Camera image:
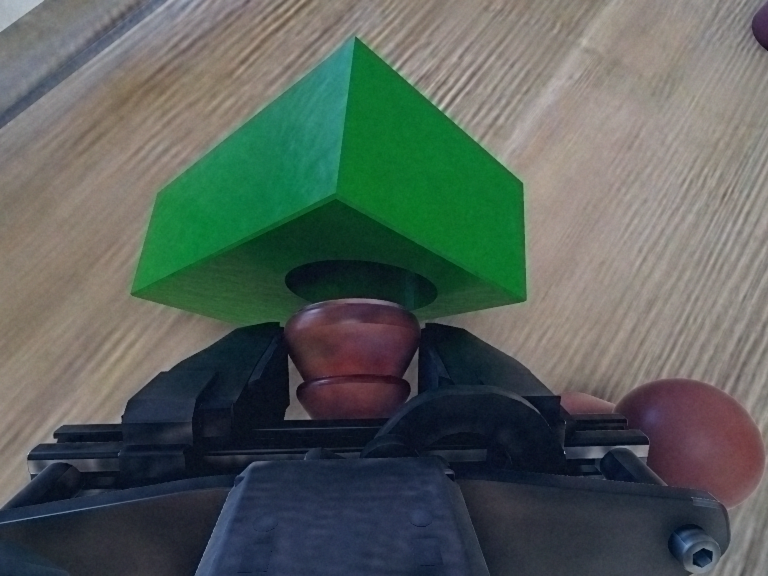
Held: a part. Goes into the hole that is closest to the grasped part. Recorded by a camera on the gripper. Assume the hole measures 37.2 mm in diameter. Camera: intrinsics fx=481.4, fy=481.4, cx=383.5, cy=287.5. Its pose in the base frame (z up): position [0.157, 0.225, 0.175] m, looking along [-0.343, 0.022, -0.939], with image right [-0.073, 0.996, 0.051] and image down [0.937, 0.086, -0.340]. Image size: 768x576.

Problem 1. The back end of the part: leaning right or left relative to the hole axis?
right
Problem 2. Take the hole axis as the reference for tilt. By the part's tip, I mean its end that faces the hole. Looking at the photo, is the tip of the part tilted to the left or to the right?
To the left.
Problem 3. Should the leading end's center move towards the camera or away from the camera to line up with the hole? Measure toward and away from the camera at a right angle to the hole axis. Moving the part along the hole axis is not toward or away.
towards
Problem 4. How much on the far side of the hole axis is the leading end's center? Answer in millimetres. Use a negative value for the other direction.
+7.5
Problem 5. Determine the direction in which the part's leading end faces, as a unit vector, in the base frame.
[-0.99, -0.11, 0.01]
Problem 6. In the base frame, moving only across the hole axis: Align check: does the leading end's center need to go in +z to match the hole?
yes
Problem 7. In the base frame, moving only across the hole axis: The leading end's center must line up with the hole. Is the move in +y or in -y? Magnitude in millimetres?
+y, 1.9 mm
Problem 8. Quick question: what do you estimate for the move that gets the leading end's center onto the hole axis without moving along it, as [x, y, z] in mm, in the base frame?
[0.0, 1.9, 7.5]
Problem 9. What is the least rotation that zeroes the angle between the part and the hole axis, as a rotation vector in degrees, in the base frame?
[0, -1, -7]
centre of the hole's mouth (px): (361, 290)
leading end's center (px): (352, 315)
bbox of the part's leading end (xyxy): [293, 297, 409, 330]
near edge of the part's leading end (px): (353, 297)
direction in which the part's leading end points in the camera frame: [-0.04, -0.94, 0.33]
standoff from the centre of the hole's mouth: 4.4 mm
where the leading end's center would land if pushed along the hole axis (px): (354, 299)
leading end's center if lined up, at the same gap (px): (359, 307)
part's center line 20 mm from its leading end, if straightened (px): (344, 394)
